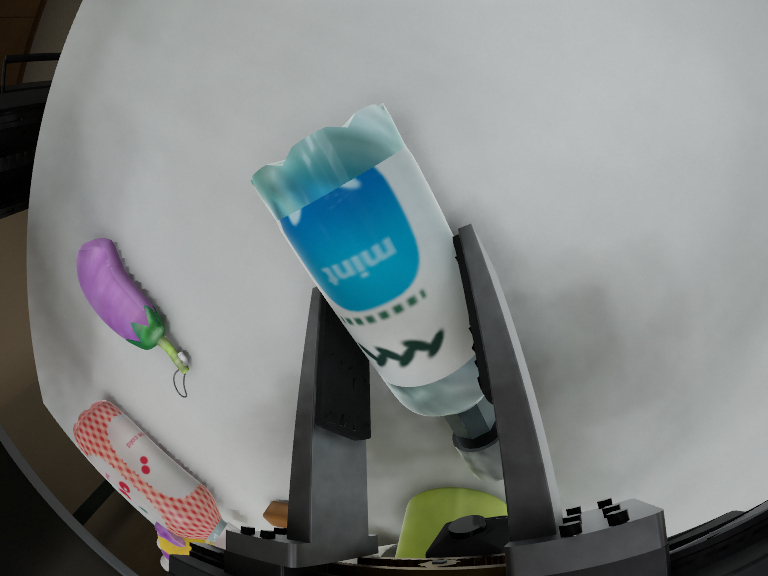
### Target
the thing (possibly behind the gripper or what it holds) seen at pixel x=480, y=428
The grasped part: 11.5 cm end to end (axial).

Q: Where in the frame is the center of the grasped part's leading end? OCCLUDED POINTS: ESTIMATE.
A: (474, 419)

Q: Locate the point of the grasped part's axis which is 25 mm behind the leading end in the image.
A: (451, 378)

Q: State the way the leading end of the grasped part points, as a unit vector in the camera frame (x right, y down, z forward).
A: [0.47, 0.80, 0.38]

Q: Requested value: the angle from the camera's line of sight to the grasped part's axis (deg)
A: 41.6

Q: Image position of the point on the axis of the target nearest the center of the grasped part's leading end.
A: (475, 421)

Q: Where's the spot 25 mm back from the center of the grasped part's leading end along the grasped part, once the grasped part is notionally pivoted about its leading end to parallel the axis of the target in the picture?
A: (448, 373)

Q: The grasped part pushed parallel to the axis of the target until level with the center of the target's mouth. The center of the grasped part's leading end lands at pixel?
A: (478, 426)

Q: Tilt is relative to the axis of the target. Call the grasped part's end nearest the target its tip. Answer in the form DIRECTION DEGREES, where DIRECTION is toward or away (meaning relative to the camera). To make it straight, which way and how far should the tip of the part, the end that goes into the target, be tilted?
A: toward 8.4

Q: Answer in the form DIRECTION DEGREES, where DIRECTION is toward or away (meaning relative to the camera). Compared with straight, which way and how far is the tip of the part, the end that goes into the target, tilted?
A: away 8.4

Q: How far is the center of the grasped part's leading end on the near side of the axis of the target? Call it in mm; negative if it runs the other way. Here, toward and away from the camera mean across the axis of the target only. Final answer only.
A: -2

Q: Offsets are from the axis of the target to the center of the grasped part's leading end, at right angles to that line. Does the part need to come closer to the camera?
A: Yes.

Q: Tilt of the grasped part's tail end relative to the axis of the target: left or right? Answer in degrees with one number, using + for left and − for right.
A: -0.4

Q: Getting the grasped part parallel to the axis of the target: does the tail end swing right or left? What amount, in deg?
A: 0.4° left
